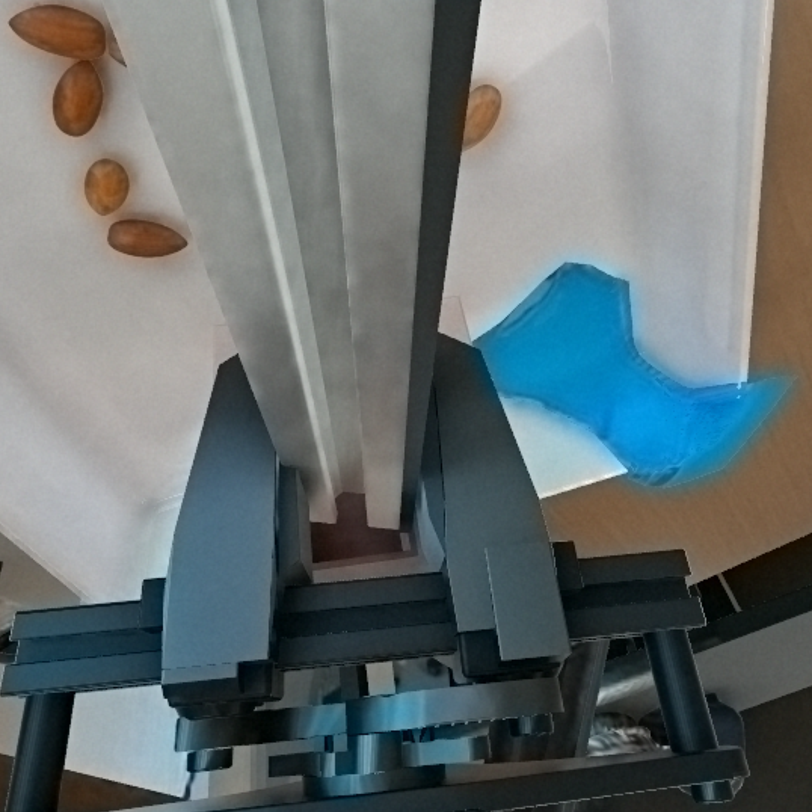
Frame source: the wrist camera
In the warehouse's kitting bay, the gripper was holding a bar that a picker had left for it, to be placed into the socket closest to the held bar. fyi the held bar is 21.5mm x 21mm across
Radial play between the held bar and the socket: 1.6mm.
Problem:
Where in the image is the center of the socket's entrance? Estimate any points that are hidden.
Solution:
[344, 499]
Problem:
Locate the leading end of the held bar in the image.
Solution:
[361, 472]
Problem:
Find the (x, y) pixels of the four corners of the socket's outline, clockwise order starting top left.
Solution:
[283, 453], [392, 437], [410, 549], [290, 569]
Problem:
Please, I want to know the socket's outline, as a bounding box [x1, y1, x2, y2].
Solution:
[283, 437, 410, 569]
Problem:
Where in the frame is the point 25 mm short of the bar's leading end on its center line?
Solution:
[357, 429]
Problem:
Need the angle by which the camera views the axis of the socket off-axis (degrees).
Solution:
19.0
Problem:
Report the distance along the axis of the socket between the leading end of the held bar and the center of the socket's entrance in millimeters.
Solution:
15.0 mm
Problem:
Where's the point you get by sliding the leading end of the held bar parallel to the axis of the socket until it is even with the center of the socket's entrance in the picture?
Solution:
[362, 498]
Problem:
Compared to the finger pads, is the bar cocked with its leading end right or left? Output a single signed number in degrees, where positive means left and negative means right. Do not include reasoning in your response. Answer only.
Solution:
0.0
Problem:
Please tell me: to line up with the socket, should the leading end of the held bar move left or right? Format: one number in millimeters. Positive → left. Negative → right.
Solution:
3.9
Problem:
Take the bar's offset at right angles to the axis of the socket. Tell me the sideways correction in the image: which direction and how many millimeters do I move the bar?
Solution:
Left, 3.9 mm
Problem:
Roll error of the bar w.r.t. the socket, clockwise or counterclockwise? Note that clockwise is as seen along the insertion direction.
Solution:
Clockwise
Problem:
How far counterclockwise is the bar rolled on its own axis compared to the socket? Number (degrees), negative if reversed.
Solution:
-14.0
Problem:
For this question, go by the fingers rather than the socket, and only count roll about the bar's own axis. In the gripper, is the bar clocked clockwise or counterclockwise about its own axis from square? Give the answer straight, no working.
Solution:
Clockwise
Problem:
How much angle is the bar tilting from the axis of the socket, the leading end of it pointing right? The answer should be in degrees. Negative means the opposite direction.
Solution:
1.1
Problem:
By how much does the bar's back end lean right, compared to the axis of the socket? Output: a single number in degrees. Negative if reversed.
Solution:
-1.1
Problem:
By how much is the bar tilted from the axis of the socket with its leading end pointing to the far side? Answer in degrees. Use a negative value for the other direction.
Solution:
4.4
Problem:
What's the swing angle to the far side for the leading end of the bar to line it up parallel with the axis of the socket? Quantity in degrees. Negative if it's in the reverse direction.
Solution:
-4.4
